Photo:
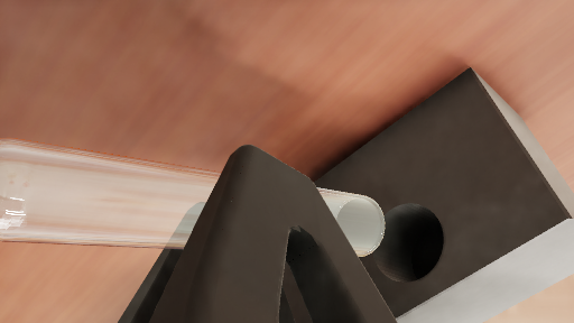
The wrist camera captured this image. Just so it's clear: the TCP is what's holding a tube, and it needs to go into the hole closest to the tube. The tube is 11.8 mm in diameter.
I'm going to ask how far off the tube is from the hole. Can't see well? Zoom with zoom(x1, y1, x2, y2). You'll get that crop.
zoom(310, 130, 500, 320)
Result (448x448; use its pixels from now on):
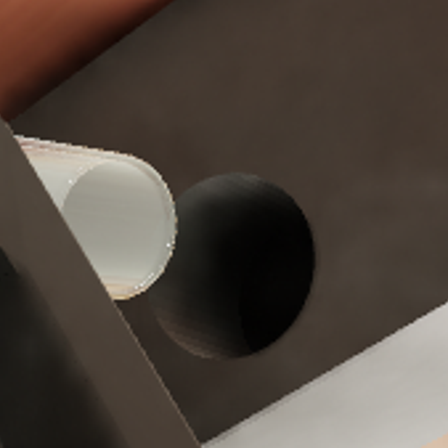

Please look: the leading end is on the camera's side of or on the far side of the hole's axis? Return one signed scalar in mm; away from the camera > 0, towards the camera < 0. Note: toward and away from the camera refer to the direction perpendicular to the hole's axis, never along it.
2

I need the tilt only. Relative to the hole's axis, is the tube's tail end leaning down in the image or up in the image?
down

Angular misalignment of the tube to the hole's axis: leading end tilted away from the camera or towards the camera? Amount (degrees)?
away, 2°
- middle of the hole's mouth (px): (226, 264)
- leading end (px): (114, 226)
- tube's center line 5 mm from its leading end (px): (78, 222)
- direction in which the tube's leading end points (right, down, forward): [0.64, 0.14, 0.75]
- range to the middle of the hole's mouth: 13.1 cm

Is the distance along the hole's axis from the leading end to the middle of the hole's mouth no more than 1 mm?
no
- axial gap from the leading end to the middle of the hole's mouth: 15 mm
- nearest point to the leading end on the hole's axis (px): (134, 226)
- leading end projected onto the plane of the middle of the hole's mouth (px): (207, 263)
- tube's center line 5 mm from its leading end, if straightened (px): (79, 212)
